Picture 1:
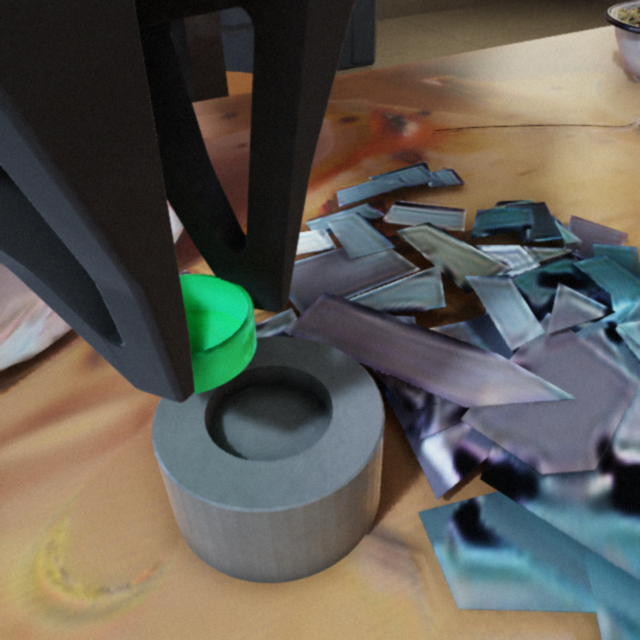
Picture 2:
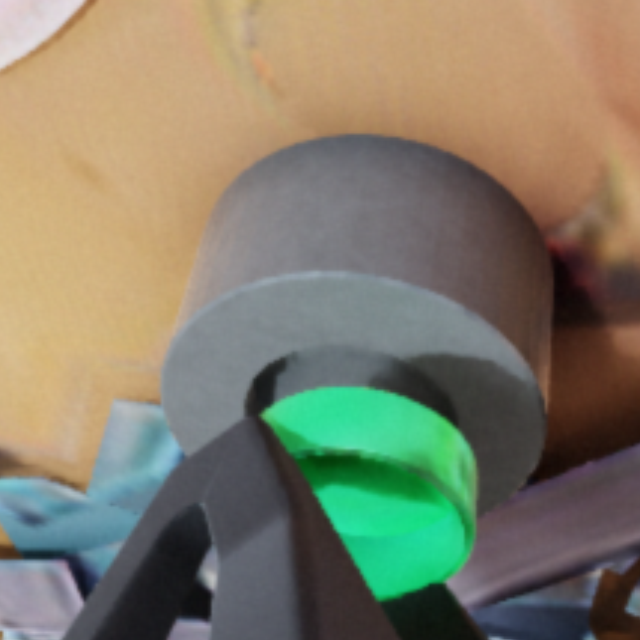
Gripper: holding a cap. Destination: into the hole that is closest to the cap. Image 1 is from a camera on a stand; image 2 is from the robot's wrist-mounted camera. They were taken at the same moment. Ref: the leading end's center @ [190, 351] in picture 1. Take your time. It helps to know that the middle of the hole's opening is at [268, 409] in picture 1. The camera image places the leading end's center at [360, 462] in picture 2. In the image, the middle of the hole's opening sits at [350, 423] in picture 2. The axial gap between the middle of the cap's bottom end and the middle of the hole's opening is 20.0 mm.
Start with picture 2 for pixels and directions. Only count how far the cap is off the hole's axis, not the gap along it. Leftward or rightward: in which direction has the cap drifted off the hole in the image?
Rightward
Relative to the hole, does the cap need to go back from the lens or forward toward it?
Back from the lens, 15.6 mm.
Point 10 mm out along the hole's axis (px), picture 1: [265, 380]
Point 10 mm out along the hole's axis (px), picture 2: [341, 476]
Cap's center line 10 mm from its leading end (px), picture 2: [350, 524]
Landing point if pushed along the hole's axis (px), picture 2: [379, 350]
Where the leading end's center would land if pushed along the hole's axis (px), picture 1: [204, 412]
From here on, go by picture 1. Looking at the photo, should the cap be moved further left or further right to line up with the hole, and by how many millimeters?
Further right, 15.5 mm
